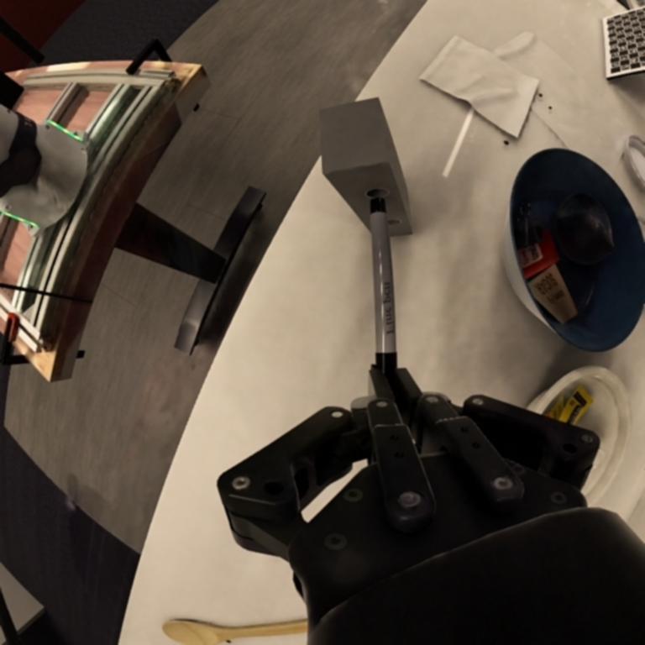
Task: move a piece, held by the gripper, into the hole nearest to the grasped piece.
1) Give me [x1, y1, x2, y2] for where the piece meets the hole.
[330, 150, 430, 250]
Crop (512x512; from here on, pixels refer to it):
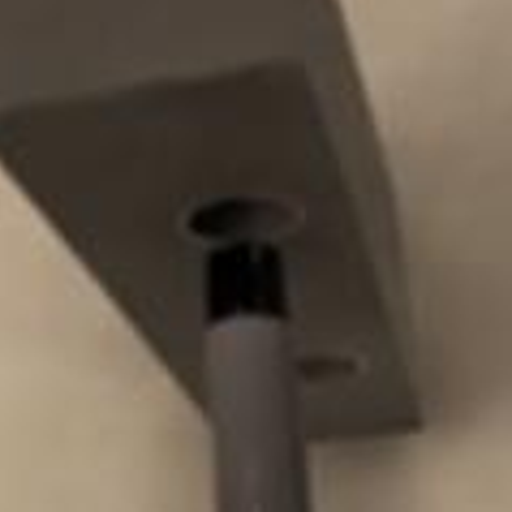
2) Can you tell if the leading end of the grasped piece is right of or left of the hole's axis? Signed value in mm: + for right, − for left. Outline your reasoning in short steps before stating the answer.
Leading end at [243, 253], hole at [242, 220]
Gap along the axis ≈ 3.2 mm
Pushed straight in, it lands at [240, 228]
Its miss has a component of 2.7 px left
Scale that way ≈ 8.91 px/mm
Offset = 2.7 / 8.91 = 0.3 mm
So: -0.3
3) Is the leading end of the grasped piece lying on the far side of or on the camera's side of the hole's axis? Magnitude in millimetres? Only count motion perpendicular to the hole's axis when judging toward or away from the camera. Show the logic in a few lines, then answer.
Leading end at [243, 253], hole at [242, 220]
Gap along the axis ≈ 3.2 mm
Pushed straight in, it lands at [240, 228]
Its miss has a component of 8.2 px away from the camera
Scale that way ≈ 3.55 px/mm
Offset = 8.2 / 3.55 = 2.3 mm
So: far side, 2.3 mm
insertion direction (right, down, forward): [-0.05, -1.00, 0.02]
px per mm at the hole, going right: 9.0
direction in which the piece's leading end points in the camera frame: [-0.03, -1.00, 0.03]
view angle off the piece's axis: 67 deg
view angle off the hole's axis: 66 deg
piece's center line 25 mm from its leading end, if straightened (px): [263, 464]
